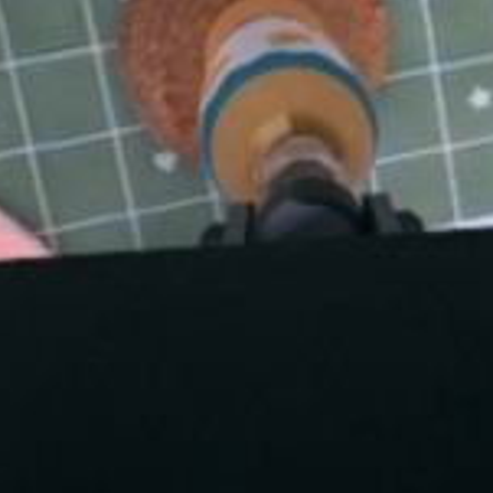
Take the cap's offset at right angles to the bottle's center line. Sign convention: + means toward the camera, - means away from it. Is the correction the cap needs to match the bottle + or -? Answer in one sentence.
The correction is +.

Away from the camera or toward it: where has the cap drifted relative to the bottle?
Away from it

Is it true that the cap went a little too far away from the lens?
Yes
